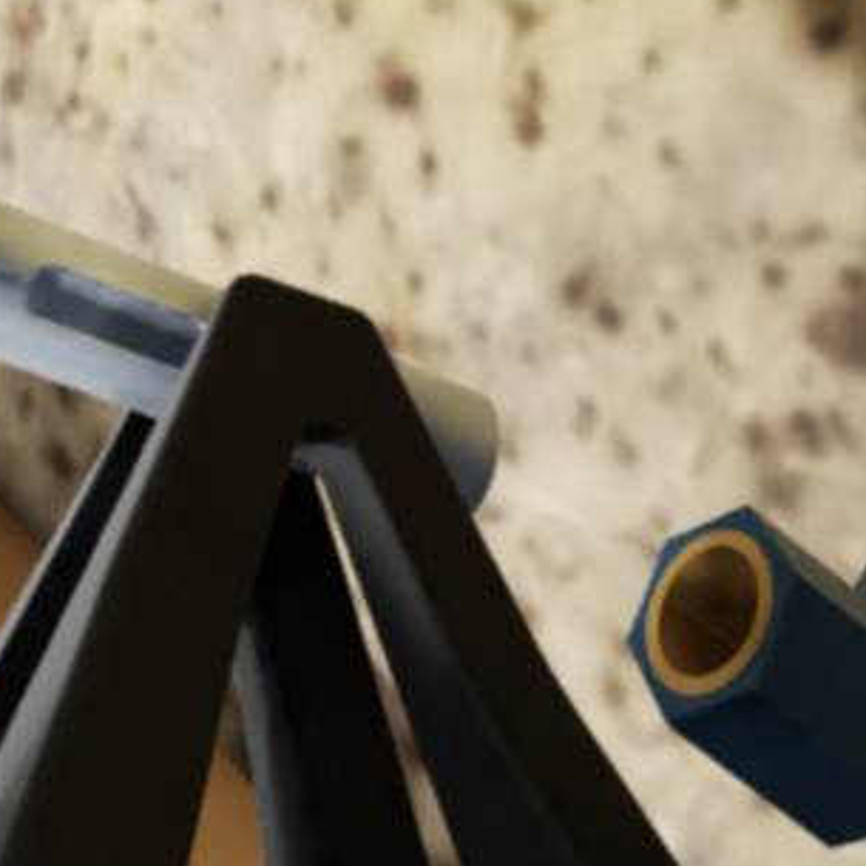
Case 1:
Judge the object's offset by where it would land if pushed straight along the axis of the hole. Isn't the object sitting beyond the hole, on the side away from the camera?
Yes
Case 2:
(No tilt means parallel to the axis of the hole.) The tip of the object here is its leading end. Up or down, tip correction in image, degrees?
Down 14°
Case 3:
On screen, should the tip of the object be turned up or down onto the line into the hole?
down
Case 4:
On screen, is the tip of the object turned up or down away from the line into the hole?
up
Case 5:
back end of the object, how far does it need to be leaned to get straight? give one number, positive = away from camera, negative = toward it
+3°
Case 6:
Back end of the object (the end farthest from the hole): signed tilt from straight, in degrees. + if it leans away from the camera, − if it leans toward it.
-3°
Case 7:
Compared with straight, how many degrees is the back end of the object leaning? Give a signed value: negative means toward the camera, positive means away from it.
-3°
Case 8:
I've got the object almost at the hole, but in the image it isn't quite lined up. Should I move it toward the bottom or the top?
top
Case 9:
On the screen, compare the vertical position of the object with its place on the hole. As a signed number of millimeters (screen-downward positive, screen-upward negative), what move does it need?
-2.8 mm
